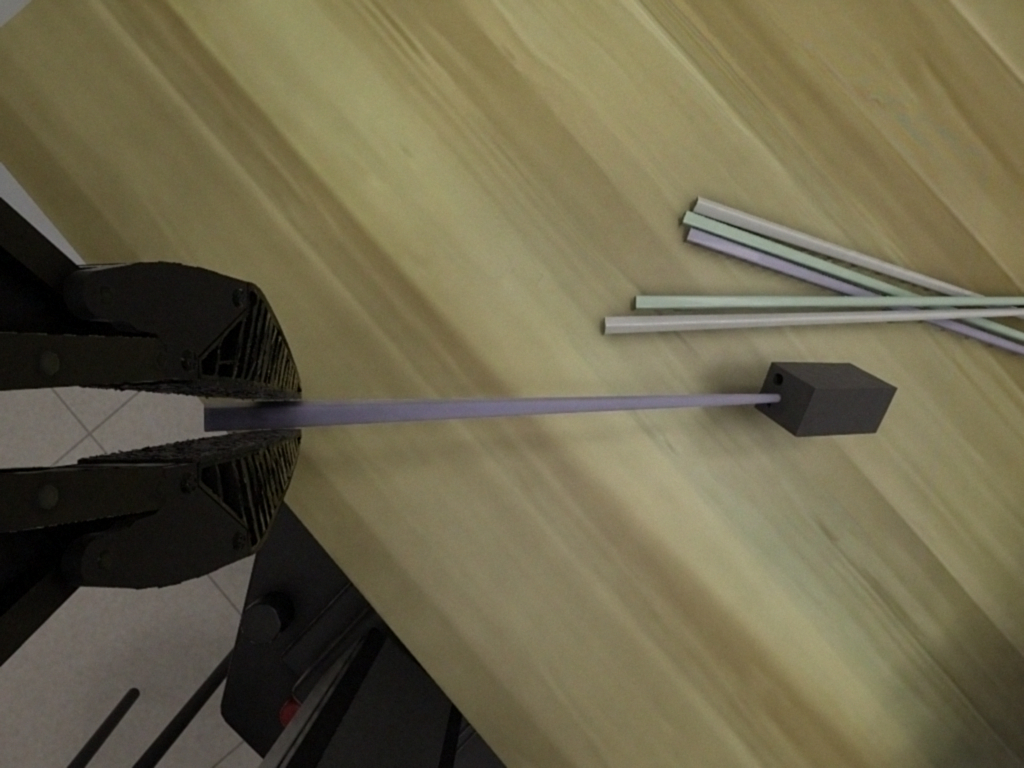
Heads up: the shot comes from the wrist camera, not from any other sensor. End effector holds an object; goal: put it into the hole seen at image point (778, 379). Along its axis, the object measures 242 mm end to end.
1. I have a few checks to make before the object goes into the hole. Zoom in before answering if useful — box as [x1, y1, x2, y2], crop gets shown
[710, 340, 810, 440]
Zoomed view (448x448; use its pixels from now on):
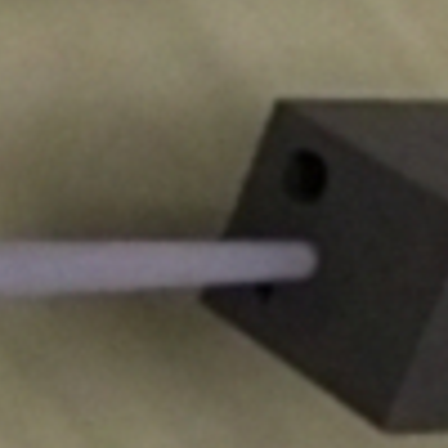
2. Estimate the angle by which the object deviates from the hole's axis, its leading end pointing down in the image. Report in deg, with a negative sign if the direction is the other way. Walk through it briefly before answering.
Leading end at (304, 259)
30 mm back along its center line: (93, 266)
If it were straight, that would be at (82, 263)
The difference has a component of 3.3 px down in the image
At about 9.9 px/mm, that's 3.3 / 9.9 = 0.3 mm
Its back end leans asin(0.3 / 30) = 1° that way, so its leading end points up in the image
Answer: -1
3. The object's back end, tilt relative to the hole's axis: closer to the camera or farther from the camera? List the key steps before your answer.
If it were straight, the object would be seen about 44° from end-on
It's seen about 41° from end-on
Its back end leans 44 - 41 = 3° closer to the camera, so its leading end points farther from the camera
Answer: closer
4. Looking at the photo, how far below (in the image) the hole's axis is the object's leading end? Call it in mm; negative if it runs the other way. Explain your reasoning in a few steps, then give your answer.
Leading end at (304, 259), hole at (304, 177)
Gap along the axis ≈ 0.2 mm
Pushed straight in, it lands at (305, 259)
Its miss has a component of 82.2 px down in the image
Scale that way ≈ 9.47 px/mm
Offset = 82.2 / 9.47 = 8.7 mm
Answer: +8.7
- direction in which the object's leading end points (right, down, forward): [0.90, -0.01, 0.44]
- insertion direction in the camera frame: [0.92, 0.00, 0.39]
